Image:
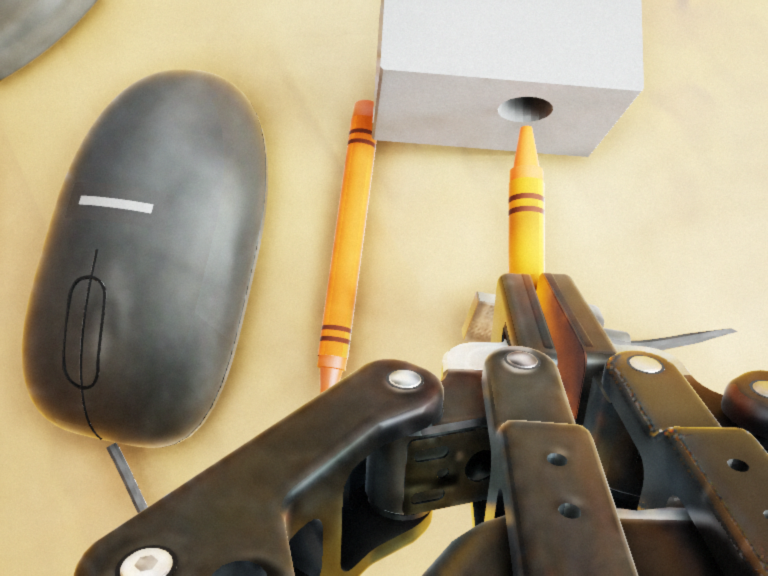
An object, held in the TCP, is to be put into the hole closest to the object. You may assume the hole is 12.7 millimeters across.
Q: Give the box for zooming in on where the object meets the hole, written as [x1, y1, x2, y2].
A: [390, 50, 630, 290]
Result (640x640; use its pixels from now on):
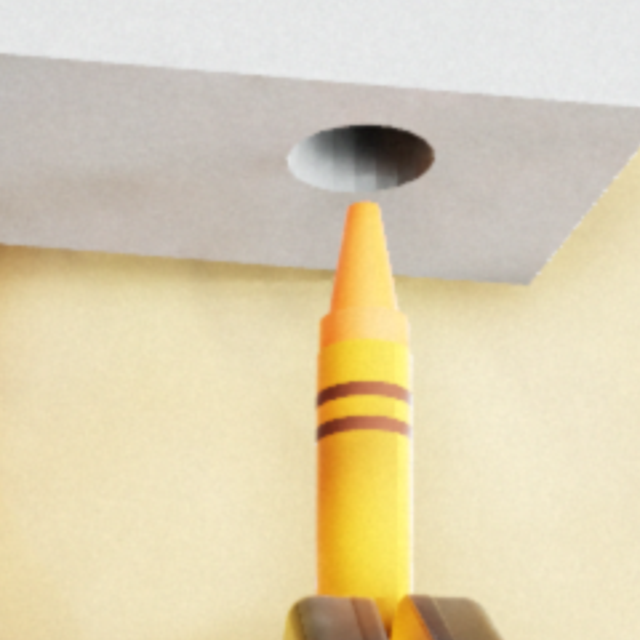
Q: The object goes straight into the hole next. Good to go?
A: Yes. It's lined up and straight, so guide it straight in.
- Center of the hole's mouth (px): (360, 159)
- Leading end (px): (363, 204)
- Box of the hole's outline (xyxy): [287, 124, 434, 192]
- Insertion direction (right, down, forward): [0.05, -0.97, 0.24]
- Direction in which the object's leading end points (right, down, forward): [0.04, -0.97, 0.23]
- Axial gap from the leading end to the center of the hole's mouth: 5.1 mm
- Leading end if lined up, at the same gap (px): (359, 212)
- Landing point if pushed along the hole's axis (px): (363, 151)
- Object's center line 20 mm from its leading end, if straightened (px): (360, 422)
